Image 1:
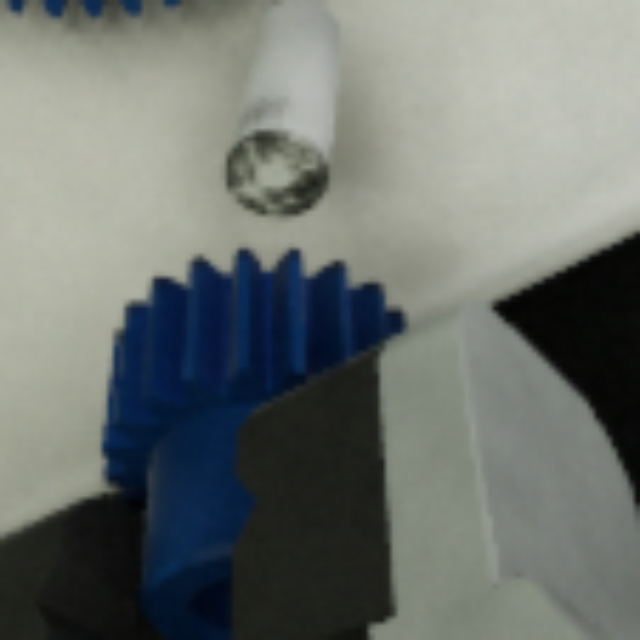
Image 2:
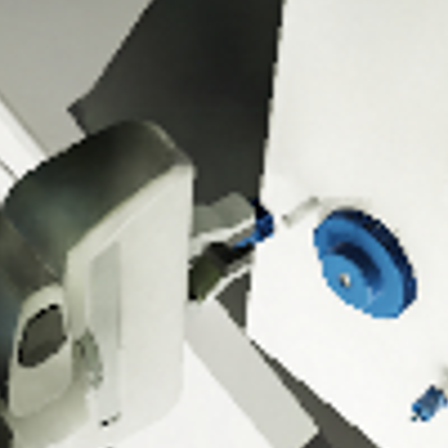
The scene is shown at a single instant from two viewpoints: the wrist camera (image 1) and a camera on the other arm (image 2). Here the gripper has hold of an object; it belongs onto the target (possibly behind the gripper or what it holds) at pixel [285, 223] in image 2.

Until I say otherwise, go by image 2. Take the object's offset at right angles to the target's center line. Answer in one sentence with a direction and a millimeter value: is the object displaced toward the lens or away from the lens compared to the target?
It is displaced 2.0 mm toward the lens.
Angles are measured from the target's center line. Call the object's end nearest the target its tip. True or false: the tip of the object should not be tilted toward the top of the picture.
False
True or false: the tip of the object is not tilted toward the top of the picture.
True
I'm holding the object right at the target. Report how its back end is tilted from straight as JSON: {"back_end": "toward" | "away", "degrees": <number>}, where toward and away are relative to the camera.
{"back_end": "away", "degrees": 4}
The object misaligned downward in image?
No
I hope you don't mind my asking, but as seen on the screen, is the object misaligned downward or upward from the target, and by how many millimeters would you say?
Upward, 9.1 mm
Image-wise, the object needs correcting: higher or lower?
Lower
